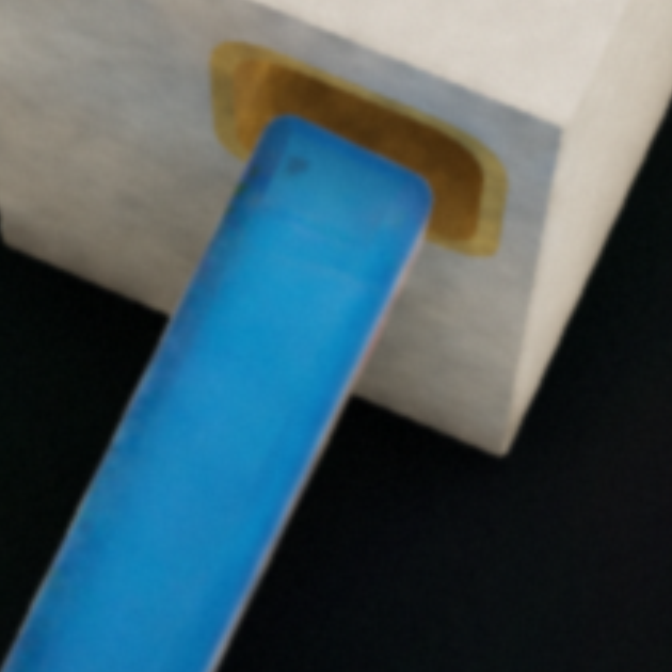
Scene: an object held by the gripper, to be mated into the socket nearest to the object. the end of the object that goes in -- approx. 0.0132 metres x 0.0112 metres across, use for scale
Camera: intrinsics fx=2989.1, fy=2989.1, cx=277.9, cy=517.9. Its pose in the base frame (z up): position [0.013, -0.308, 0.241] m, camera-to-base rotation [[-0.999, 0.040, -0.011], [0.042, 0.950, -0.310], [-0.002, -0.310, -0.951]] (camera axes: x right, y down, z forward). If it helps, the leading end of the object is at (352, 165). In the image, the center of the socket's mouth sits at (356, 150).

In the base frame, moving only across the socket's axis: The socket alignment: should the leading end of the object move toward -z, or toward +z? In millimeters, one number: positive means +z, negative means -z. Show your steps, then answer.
Move to the right ≈ -0.2 mm, along [-0.88, 0.45, -0.17]
Move further from the camera ≈ -0.1 mm, along [0.15, -0.08, -0.99]
z: -0.2 × -0.17 + -0.1 × -0.99 = 0.1 mm
Answer: 0.1
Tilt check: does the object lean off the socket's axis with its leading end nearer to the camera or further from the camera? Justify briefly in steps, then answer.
If it were straight, the object would be seen about 67° from end-on
It's seen about 61° from end-on
Its tail end leans 67 - 61 = 6° nearer to the camera, so its leading end points further from the camera
Answer: Further
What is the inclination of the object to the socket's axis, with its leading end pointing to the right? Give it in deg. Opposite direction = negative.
0
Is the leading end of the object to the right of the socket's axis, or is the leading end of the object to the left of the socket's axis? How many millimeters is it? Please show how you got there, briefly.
Leading end at (352, 165), socket at (356, 150)
Gap along the axis ≈ 1.1 mm
Pushed straight in, it lands at (359, 152)
Its miss has a component of 3.5 px to the right
Scale that way ≈ 14.15 px/mm
Offset = 3.5 / 14.15 = 0.2 mm
Answer: Right, 0.2 mm
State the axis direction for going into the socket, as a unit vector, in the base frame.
[-0.46, -0.89, 0.00]
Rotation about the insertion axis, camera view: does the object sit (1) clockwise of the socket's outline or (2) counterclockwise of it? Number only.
1
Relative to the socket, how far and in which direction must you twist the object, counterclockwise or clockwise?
Twist it 4° counterclockwise.
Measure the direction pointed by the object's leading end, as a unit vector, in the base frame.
[-0.43, -0.90, -0.10]
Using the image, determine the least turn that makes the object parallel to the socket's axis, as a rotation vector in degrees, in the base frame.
[-5, 3, -1]
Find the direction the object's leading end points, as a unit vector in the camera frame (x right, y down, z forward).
[0.40, -0.84, 0.38]
